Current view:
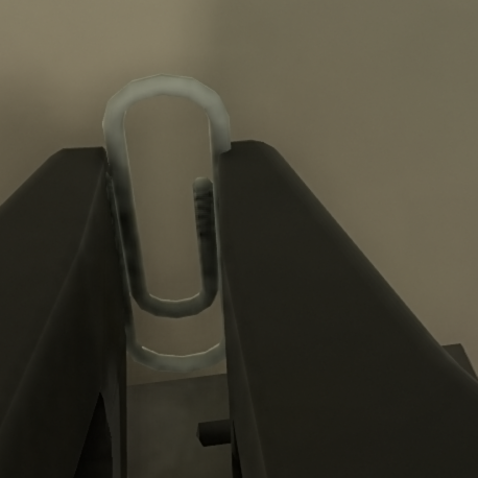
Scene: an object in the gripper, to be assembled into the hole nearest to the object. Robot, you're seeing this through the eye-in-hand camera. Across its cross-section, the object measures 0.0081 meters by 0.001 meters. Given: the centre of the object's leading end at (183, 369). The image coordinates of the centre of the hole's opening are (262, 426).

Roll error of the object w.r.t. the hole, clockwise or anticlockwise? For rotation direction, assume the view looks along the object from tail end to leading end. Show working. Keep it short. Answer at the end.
Across its leading end, its midline runs from (141, 371) to (225, 366)
Matched to the hole, that would run from (141, 375) to (225, 362)
So it's rolled about 7° clockwise
Final answer: Clockwise
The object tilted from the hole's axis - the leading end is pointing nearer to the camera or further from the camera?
Further
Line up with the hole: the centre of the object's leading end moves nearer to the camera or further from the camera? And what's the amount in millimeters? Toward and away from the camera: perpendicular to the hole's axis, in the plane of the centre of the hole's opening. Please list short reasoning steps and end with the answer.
Leading end at (183, 369), hole at (262, 426)
Gap along the axis ≈ 6.0 mm
Pushed straight in, it lands at (187, 434)
Its miss has a component of 4.1 px nearer to the camera
Scale that way ≈ 9.54 px/mm
Offset = 4.1 / 9.54 = 0.4 mm
Final answer: Further, 0.4 mm
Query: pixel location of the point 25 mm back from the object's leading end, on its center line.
(156, 130)
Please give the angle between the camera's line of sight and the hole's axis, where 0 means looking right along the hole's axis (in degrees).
48°
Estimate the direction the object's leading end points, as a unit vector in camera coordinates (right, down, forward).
[0.04, 0.62, 0.79]
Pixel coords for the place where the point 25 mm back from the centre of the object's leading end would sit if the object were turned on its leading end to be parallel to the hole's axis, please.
(161, 42)
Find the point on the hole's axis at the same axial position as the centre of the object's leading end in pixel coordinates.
(260, 361)
